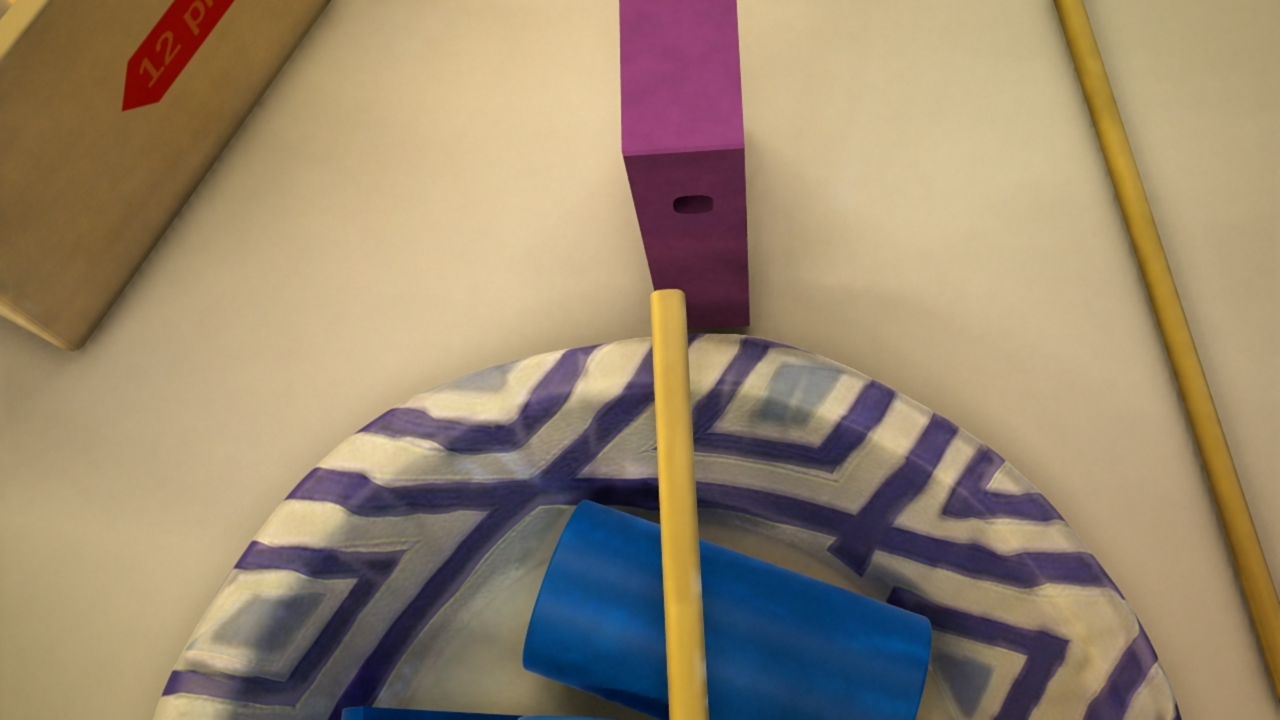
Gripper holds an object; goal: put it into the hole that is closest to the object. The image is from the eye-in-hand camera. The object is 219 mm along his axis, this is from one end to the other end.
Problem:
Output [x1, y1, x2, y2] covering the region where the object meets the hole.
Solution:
[460, 130, 830, 500]
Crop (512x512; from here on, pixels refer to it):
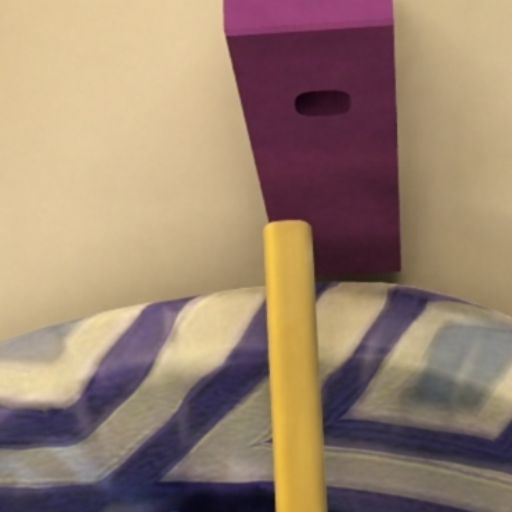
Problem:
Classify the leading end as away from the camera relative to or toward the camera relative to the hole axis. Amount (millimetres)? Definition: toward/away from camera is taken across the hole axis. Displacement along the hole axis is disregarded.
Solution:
2 mm toward
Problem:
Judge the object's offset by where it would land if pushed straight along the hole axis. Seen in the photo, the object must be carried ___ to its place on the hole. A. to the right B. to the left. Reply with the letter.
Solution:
A
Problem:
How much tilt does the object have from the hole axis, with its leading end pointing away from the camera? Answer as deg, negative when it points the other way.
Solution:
0
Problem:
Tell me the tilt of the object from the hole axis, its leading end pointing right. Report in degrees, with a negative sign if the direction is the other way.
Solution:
-1
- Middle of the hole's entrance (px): (323, 103)
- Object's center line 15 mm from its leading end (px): (294, 365)
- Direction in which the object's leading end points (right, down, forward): [-0.04, -0.94, 0.33]
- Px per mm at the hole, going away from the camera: 4.1
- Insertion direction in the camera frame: [-0.02, -0.95, 0.32]
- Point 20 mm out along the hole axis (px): (329, 275)
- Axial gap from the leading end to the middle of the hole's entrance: 16 mm
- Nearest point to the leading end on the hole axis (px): (328, 235)
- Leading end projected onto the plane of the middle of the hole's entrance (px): (283, 94)
